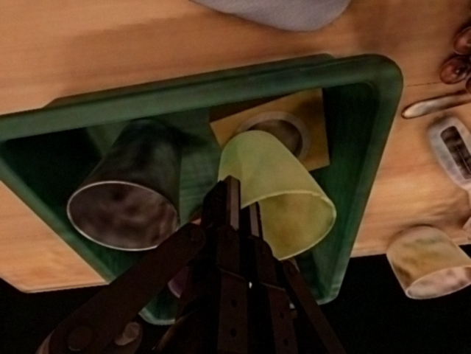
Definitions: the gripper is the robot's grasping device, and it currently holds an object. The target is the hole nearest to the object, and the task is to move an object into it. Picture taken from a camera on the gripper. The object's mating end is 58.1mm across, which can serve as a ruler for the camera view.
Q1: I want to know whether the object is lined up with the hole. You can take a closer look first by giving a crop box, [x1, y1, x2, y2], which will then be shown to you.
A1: [140, 70, 330, 260]
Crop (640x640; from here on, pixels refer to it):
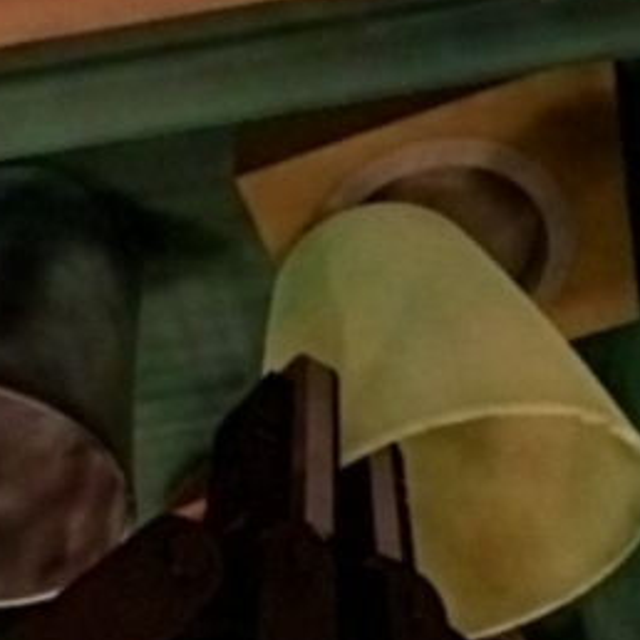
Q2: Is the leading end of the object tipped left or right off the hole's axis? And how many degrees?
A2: Left, 4 degrees
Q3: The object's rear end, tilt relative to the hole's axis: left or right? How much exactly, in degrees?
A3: Right, 4 degrees
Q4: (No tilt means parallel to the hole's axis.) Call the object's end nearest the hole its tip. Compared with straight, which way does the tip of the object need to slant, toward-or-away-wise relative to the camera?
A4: Away from the camera
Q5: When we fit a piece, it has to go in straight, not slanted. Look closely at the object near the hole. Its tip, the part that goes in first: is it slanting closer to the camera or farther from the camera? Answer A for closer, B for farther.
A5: A
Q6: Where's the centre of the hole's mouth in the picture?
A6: (439, 265)
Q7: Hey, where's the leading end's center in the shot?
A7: (373, 285)
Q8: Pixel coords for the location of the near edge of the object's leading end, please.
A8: (350, 205)
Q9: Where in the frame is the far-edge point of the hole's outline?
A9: (457, 345)
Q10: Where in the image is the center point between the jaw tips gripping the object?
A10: (310, 428)
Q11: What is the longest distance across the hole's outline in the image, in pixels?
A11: 223 px
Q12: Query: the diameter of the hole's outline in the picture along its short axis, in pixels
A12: 179 px
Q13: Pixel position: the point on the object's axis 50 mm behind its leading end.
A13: (420, 424)
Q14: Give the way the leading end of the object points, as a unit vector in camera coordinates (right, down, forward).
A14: [-0.16, -0.68, 0.71]
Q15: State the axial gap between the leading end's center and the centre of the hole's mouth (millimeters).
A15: 4.7 mm
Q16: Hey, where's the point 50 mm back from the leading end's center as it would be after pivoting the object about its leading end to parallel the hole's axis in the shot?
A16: (400, 417)
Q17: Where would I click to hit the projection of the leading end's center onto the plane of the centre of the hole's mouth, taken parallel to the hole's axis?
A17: (371, 275)
